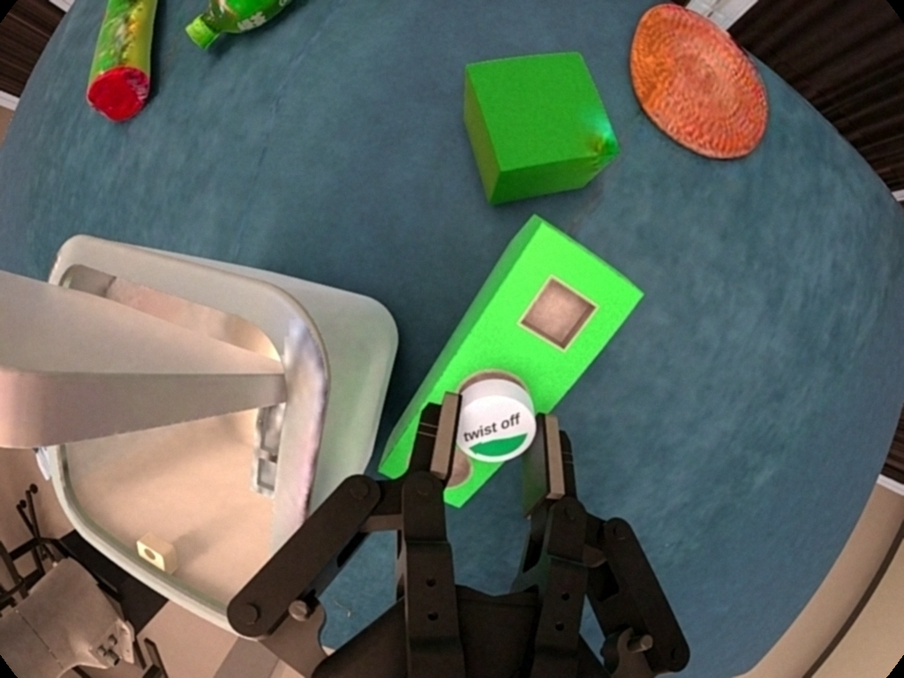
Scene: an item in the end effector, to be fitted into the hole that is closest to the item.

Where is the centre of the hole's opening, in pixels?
[492, 402]
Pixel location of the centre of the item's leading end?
[493, 413]
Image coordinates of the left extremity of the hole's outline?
[457, 402]
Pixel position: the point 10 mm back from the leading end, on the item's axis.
[494, 428]
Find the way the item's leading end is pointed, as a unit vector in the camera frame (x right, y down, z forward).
[0.05, -0.40, 0.92]
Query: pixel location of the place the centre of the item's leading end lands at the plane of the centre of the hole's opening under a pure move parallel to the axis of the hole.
[493, 379]
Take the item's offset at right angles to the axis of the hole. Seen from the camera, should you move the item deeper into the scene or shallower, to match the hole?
Deeper
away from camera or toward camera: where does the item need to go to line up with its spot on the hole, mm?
away from camera, 13 mm
